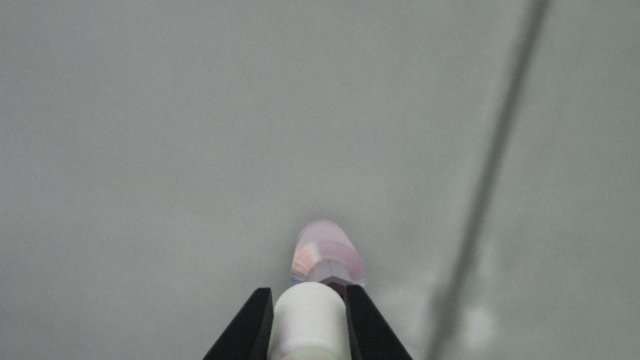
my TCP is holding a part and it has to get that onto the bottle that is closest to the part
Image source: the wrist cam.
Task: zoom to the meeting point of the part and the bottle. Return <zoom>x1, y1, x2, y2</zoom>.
<zoom>220, 180, 400, 360</zoom>
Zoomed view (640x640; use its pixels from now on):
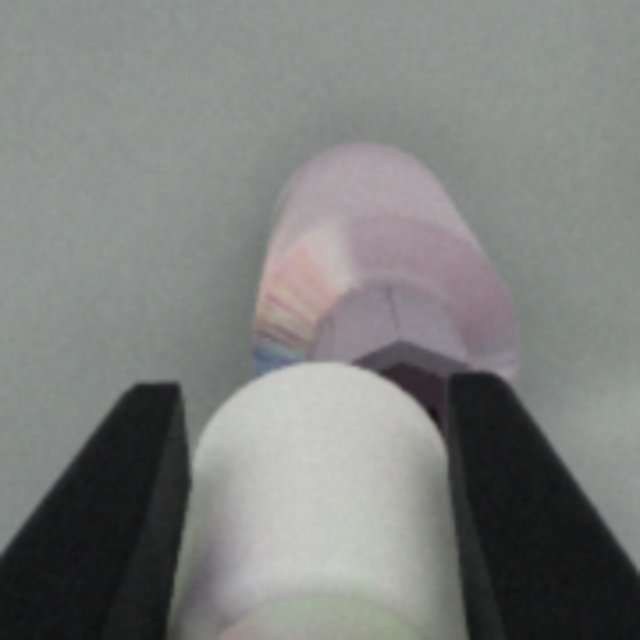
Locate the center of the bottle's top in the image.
(404, 434)
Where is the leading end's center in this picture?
(321, 474)
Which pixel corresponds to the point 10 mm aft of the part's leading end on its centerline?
(320, 553)
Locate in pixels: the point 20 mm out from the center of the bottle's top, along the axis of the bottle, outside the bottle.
(422, 521)
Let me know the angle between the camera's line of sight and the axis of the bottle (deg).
14
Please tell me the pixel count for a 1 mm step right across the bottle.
14.8
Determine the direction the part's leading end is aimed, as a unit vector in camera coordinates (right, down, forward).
[-0.01, -0.22, 0.98]
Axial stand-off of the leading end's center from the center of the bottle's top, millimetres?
Hard to tell when looking along the axis: roughly 0 to 14 mm. A side view would settle it.
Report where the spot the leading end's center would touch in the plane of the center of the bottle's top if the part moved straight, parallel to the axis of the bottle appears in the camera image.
(321, 458)
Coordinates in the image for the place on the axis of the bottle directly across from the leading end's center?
(407, 450)
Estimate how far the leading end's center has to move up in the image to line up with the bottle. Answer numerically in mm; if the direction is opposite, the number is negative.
1.6
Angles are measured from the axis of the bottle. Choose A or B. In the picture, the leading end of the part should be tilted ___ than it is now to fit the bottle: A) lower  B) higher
A
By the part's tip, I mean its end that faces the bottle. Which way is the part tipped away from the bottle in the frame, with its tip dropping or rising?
rising
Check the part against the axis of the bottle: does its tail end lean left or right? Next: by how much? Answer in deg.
1° left
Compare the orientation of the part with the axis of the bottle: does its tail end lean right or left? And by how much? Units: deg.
1° left
